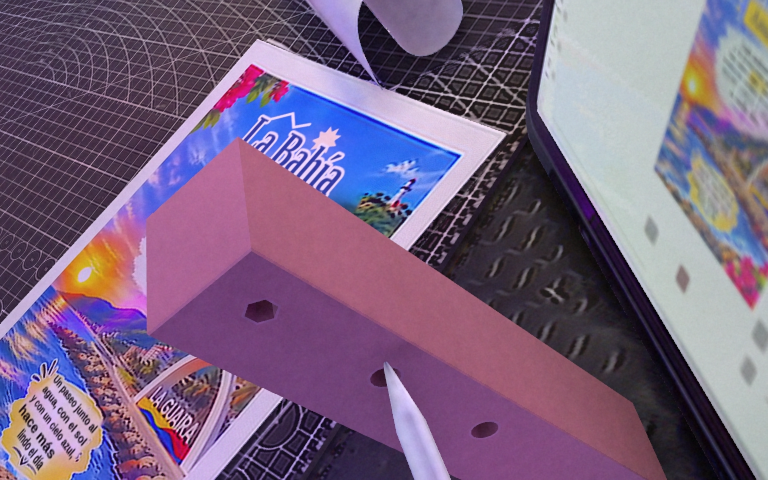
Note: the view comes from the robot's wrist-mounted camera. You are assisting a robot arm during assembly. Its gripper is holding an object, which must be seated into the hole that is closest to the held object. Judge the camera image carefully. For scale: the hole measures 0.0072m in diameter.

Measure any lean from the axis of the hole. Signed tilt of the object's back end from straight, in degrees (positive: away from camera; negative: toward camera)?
-9°
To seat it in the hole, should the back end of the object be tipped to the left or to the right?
left
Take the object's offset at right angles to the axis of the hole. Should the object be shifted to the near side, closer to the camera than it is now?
No
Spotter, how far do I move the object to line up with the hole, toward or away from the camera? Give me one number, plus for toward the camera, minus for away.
-9 mm
